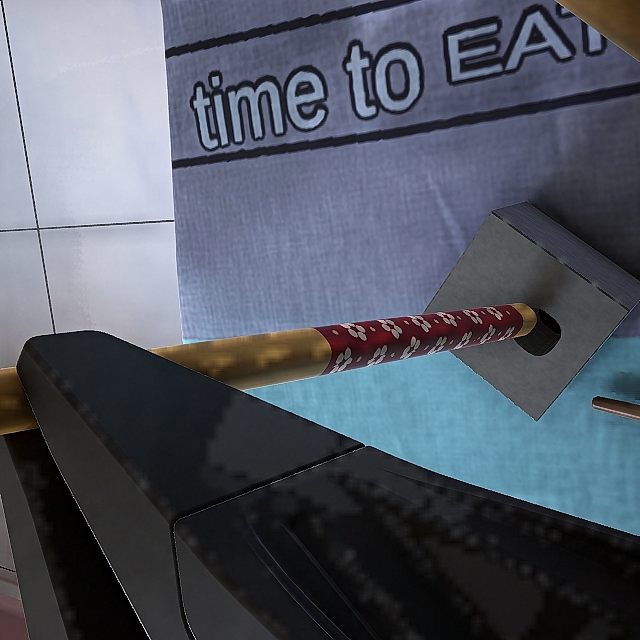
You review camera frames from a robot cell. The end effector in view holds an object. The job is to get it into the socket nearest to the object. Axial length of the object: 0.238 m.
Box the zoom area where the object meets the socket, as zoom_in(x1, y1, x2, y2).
zoom_in(470, 250, 600, 380)
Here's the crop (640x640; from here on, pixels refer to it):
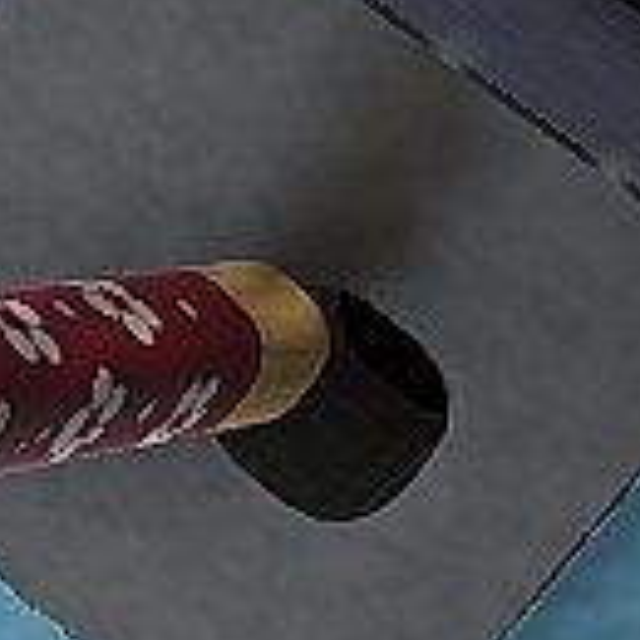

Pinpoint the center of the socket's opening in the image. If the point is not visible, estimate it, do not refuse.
(326, 404)

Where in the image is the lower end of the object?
(262, 340)

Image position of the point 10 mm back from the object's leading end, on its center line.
(177, 353)

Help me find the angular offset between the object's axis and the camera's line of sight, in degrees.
24

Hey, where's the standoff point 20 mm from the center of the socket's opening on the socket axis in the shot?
(210, 497)

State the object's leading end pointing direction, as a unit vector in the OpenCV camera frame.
[0.63, -0.07, 0.77]

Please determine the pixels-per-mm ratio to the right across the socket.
19.3

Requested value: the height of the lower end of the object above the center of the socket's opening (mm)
3.2

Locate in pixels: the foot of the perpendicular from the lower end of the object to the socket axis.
(309, 418)

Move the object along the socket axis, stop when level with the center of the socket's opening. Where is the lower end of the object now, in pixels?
(279, 327)

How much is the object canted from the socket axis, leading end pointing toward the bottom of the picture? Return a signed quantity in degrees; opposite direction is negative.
+7

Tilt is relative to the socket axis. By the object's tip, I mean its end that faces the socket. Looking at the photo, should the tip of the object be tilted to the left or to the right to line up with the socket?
To the left.

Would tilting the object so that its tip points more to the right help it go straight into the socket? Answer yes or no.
no

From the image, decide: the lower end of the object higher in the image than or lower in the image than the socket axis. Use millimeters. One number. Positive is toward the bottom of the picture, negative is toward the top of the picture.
-3.8

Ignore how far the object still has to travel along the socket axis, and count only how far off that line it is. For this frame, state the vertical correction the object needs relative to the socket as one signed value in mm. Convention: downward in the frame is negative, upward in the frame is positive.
-3.8 mm

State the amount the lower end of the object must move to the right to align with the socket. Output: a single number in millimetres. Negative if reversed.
+2.7

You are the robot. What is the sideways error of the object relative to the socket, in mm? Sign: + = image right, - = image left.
-2.7 mm
